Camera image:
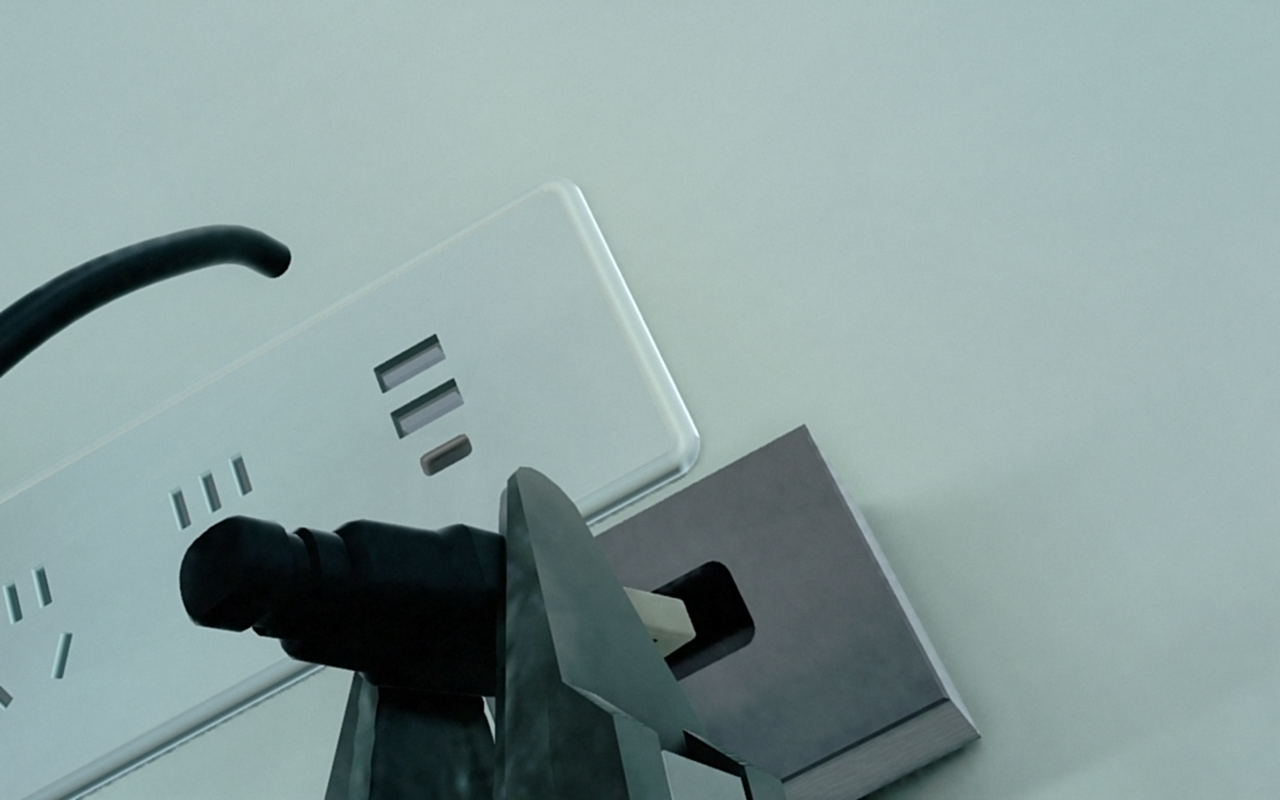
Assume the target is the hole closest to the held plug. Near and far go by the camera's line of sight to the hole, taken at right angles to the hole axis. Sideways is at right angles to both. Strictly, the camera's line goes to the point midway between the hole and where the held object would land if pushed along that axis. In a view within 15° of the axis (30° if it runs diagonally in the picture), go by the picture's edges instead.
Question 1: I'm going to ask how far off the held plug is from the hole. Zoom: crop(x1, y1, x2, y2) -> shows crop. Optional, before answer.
crop(260, 20, 1040, 800)
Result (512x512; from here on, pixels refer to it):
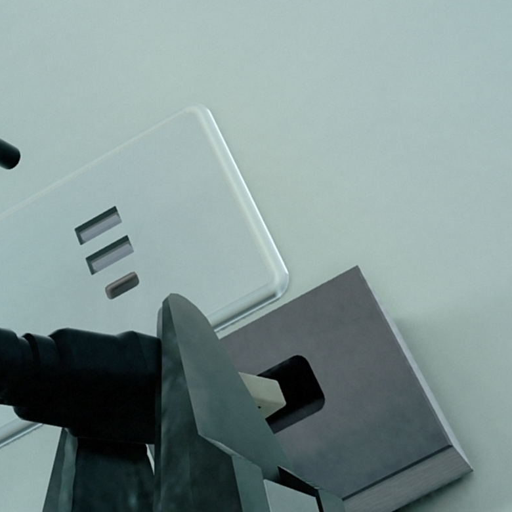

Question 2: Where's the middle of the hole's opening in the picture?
(272, 400)

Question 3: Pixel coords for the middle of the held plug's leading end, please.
(254, 410)

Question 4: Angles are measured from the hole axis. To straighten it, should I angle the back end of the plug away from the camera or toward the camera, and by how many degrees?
Toward the camera, 16 degrees

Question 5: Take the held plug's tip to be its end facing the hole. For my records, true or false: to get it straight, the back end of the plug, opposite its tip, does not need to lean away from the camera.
True

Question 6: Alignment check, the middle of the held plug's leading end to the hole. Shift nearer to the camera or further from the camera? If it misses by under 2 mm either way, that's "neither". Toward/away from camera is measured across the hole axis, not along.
Further

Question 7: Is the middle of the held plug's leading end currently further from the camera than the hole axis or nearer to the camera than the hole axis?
Nearer

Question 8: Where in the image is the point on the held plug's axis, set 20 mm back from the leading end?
(168, 395)

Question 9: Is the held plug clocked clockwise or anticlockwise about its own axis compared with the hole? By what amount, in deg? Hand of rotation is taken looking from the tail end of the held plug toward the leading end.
1° clockwise

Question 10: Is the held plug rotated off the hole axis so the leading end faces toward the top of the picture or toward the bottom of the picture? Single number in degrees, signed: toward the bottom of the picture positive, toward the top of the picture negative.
-12

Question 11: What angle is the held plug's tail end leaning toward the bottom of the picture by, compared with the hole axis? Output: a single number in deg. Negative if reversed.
12

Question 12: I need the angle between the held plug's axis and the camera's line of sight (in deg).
38

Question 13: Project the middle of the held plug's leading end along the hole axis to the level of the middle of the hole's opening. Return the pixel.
(297, 434)

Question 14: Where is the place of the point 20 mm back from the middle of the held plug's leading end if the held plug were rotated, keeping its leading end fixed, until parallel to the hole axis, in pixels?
(211, 386)

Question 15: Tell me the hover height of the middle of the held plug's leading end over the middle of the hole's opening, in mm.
27

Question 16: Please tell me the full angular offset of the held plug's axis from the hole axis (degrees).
20
